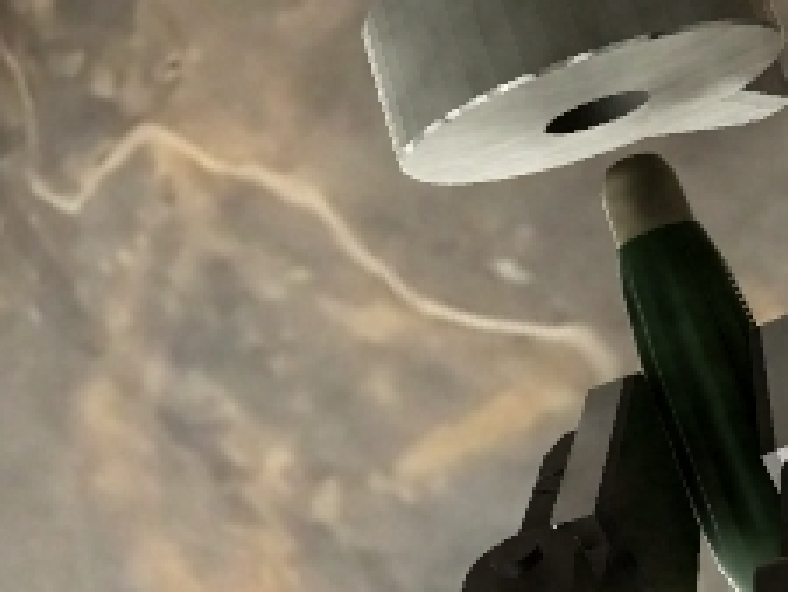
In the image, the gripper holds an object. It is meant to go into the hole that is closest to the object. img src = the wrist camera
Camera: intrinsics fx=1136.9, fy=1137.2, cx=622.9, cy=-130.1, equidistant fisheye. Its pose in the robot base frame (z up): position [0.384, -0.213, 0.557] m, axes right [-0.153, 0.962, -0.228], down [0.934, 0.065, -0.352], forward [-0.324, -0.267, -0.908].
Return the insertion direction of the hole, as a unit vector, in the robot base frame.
[-0.88, -0.48, 0.00]

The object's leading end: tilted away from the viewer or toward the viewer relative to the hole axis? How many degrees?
Away, 9°

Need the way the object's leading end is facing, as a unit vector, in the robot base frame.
[-0.85, -0.50, -0.15]

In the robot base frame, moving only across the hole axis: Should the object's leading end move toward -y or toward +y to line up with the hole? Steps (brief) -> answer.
Move to the right ≈ -2.0 mm, along [-0.48, 0.86, -0.18]
Move away from the viewer ≈ -2.0 mm, along [0.09, -0.16, -0.98]
y: -2.0 × 0.86 + -2.0 × -0.16 = -1.4 mm
Final answer: -y

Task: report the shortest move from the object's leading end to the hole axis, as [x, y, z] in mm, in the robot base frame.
[0.8, -1.4, 2.3]

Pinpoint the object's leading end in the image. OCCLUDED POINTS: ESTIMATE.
(629, 160)

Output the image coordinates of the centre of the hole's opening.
(597, 113)

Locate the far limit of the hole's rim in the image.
(602, 124)

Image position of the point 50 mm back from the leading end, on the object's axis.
(756, 493)

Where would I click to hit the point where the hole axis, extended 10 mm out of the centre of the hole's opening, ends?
(620, 178)

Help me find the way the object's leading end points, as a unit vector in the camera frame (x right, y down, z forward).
[-0.32, -0.77, 0.55]

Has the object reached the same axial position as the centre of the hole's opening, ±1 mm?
No

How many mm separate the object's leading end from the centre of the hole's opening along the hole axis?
7.6 mm

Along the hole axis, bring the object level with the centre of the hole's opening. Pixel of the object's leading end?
(612, 111)

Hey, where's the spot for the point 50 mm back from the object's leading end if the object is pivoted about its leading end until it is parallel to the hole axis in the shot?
(753, 491)

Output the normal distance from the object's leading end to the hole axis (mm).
2.8 mm
